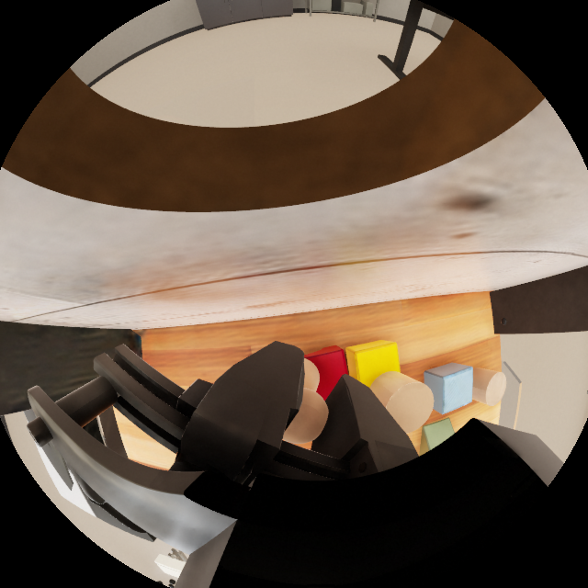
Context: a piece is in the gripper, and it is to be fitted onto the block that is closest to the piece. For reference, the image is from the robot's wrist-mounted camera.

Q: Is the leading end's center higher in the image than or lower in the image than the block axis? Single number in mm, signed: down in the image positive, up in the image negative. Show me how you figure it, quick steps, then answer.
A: Leading end at x=297, y=378, block at x=298, y=383
Gap along the axis ≈ 5.4 mm
Pushed straight on, it lands at x=298, y=376
Its miss has a component of 7.8 px up in the image
Scale that way ≈ 1.62 px/mm
Offset = 7.8 / 1.62 = 4.8 mm
Answer: -4.8

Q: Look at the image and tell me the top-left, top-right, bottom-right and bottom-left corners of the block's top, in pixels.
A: x=243, y=367, x=343, y=348, x=352, y=395, x=254, y=413

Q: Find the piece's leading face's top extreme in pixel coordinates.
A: x=297, y=357

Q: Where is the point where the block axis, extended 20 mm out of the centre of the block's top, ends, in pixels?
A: x=297, y=394

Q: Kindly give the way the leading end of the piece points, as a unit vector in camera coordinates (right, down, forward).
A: [0.01, 0.12, 0.99]

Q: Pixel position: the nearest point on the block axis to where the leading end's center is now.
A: x=297, y=386

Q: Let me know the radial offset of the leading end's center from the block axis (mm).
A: 4.8
